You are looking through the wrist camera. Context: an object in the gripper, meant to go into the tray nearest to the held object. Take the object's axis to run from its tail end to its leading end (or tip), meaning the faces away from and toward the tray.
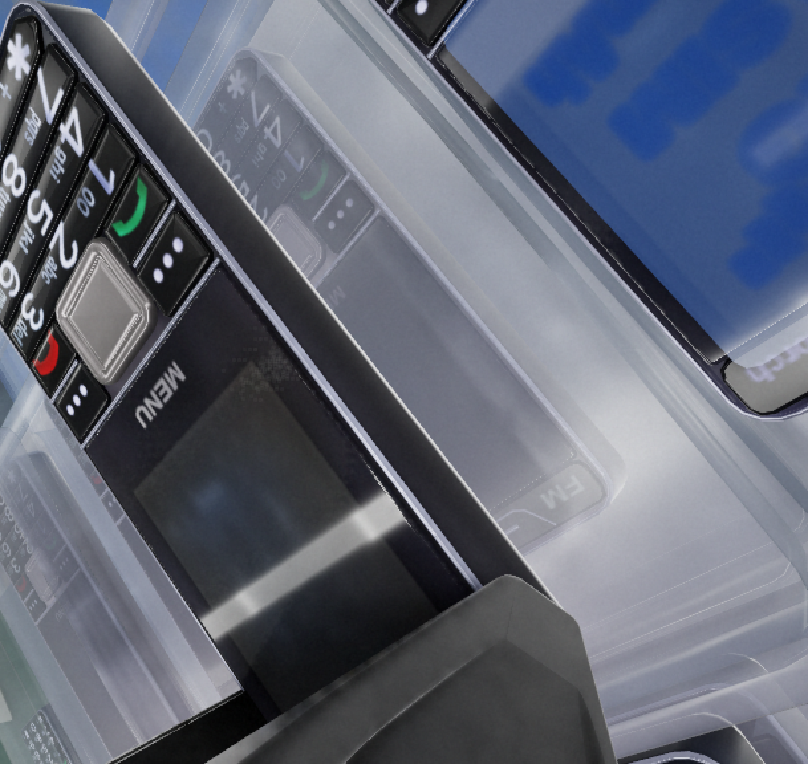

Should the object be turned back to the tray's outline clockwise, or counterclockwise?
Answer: counterclockwise
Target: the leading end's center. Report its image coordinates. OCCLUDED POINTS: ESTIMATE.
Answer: (238, 389)
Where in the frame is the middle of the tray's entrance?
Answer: (317, 358)
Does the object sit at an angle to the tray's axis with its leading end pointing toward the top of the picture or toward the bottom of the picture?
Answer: Up
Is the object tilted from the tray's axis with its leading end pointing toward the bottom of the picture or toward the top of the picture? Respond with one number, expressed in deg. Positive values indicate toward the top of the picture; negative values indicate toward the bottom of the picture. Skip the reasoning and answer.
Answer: +4
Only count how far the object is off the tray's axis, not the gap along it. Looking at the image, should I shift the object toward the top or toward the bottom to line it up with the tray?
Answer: Shift it toward the top of the image.
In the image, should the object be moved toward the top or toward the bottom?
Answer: Top
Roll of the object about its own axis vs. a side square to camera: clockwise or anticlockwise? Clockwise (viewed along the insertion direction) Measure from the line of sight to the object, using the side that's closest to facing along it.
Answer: Anticlockwise
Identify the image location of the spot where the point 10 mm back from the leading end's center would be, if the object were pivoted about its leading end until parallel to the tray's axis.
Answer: (193, 403)
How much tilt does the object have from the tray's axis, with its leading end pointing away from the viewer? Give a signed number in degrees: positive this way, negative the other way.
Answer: +1
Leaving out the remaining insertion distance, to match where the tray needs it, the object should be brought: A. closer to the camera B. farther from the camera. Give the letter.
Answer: A
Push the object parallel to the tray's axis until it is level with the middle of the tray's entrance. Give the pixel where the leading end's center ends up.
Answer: (305, 367)
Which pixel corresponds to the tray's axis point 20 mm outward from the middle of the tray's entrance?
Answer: (240, 382)
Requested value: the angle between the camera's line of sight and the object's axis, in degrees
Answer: 46
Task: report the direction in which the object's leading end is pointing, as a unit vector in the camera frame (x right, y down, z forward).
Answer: [0.59, -0.28, 0.76]
